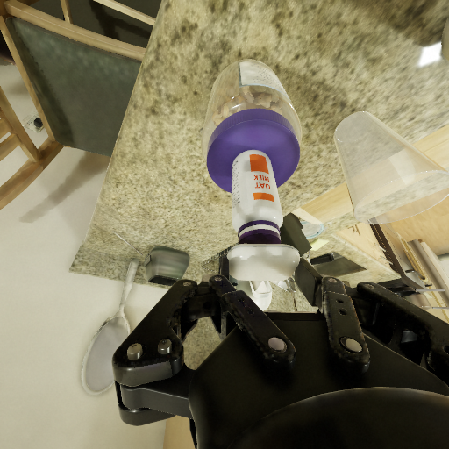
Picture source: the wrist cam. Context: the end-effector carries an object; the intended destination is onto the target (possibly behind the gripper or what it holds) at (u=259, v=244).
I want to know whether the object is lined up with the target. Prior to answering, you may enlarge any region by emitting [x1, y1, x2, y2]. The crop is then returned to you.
[220, 200, 330, 310]
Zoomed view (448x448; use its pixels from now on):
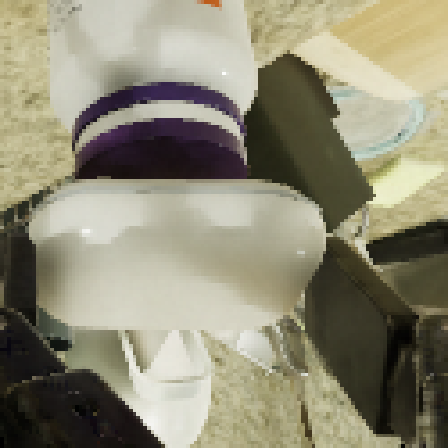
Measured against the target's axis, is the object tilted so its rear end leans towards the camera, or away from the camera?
towards
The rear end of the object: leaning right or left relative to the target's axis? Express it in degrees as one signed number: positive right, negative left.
0
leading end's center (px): (165, 220)
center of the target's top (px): (160, 181)
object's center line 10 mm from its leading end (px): (169, 261)
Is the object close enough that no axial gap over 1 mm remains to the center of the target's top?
no
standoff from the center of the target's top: 9.6 mm
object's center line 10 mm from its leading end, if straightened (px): (170, 264)
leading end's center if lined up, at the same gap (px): (164, 220)
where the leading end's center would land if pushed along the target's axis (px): (161, 181)
